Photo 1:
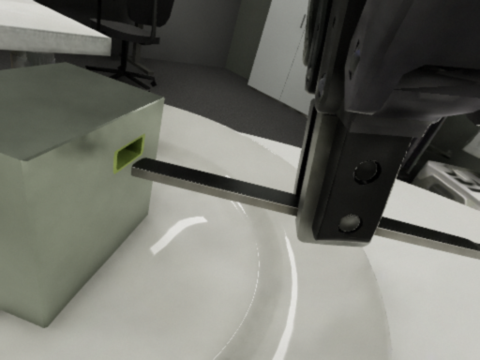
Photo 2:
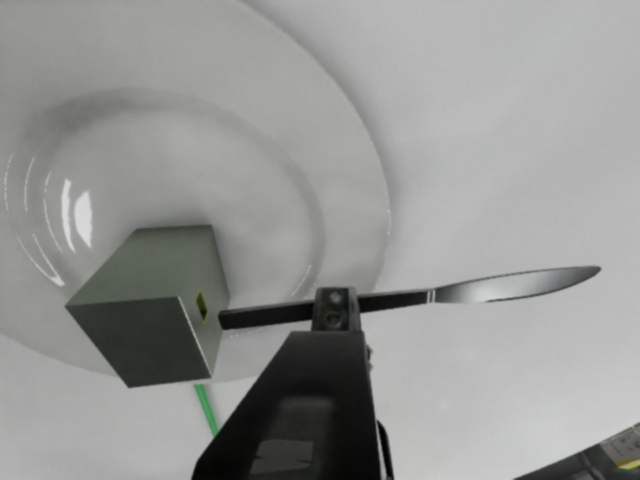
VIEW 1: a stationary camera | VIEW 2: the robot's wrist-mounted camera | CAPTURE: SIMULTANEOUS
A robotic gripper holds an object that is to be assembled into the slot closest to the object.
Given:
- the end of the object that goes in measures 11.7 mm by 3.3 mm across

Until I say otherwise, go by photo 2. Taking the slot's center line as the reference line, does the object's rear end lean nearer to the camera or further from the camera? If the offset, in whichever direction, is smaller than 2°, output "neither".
Nearer
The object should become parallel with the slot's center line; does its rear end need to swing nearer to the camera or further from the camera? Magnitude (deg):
Further, 7°
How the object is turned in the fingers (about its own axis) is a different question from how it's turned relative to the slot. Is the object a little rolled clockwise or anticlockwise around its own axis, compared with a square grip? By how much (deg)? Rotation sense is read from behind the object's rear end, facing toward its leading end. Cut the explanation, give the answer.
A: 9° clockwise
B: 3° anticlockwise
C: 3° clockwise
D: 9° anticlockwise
A
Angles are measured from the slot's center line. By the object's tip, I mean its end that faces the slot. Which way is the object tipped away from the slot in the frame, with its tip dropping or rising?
dropping
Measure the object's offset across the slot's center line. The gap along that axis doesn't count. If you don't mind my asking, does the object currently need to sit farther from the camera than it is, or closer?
closer
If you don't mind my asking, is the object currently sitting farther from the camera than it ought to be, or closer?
farther
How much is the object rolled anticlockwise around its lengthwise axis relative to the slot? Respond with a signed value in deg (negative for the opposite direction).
-10
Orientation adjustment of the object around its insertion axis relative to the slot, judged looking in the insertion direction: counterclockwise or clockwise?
counterclockwise
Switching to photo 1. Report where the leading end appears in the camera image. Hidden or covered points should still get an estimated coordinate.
(136,165)
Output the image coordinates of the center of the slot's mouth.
(130,152)
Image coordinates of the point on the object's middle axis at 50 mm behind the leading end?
(288,203)
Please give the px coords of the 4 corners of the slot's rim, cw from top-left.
(117,152), (142,136), (140,153), (116,171)
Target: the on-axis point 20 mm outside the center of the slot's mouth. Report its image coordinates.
(182,172)
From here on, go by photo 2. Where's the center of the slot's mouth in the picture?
(202,306)
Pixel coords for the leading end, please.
(220,320)
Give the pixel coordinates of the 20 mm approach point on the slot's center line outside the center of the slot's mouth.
(241,302)
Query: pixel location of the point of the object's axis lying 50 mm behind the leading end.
(313,309)
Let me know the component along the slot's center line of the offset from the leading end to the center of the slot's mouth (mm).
7.9 mm
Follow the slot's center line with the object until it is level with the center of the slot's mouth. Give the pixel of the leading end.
(205,322)
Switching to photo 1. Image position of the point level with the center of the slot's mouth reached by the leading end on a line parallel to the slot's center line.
(114,157)
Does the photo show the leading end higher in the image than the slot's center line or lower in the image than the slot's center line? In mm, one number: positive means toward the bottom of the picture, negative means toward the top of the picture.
+3.2
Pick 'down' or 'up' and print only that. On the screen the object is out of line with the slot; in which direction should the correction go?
up
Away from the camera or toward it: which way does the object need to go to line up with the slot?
away
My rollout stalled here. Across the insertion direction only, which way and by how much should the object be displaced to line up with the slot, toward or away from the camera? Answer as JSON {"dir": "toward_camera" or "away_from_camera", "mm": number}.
{"dir": "away_from_camera", "mm": 9.3}
